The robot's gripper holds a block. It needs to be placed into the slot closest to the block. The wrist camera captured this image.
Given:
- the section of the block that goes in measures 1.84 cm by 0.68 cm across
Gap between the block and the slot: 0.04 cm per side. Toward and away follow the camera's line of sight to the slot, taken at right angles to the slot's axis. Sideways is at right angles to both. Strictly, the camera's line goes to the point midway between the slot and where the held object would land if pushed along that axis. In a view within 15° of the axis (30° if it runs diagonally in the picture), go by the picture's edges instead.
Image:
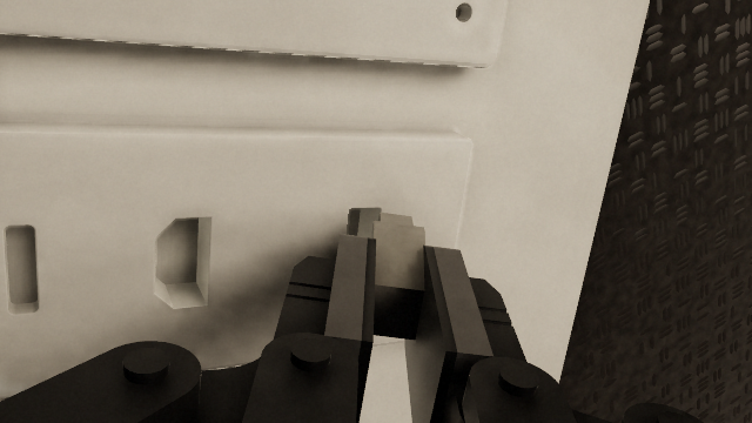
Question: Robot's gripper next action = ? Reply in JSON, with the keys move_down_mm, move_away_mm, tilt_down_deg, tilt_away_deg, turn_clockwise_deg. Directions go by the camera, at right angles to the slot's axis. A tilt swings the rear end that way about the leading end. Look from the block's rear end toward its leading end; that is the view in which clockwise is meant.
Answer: {"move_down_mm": 3.4, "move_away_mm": -2.0, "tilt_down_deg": -16, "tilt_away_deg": 19, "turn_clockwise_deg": -1}
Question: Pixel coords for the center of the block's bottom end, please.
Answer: (389, 255)
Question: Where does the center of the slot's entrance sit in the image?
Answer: (360, 250)
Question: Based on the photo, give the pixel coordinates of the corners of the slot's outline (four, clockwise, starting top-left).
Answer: (349, 208), (381, 207), (371, 290), (339, 293)
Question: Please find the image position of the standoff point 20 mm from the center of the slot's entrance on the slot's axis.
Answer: (403, 291)
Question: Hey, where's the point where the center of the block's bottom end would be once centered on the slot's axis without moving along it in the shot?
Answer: (372, 262)
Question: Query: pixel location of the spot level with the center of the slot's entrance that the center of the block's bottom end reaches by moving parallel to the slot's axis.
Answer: (376, 244)
